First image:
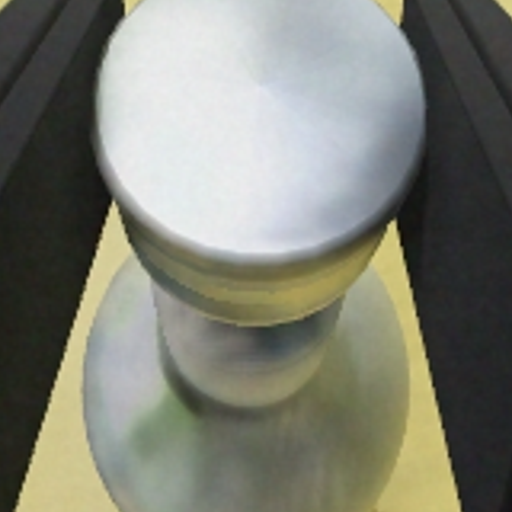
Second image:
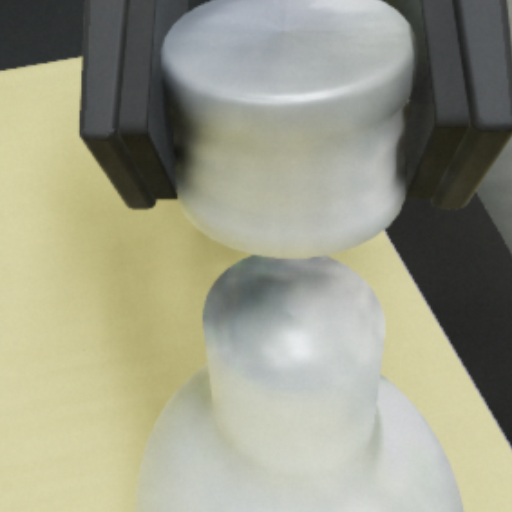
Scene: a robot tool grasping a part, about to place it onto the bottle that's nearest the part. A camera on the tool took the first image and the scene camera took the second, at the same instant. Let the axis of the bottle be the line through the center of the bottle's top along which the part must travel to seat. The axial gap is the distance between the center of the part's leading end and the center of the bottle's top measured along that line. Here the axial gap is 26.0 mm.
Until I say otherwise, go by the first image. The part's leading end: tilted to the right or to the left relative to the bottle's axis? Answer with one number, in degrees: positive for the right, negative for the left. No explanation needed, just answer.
-0.5
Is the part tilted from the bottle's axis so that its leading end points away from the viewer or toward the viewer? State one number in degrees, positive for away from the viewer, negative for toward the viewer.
3.8
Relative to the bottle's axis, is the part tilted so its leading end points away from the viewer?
yes
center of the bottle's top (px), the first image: (249, 261)
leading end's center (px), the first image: (254, 181)
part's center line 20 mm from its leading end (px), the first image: (259, 98)
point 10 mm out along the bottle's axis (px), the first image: (249, 234)
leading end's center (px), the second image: (287, 186)
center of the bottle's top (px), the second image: (291, 315)
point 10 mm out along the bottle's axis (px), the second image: (291, 270)
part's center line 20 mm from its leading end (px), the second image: (283, 49)
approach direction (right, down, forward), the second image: [0.13, 0.80, 0.58]
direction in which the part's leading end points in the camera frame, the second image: [0.13, 0.84, 0.53]
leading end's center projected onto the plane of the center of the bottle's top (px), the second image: (289, 314)
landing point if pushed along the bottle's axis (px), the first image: (251, 262)
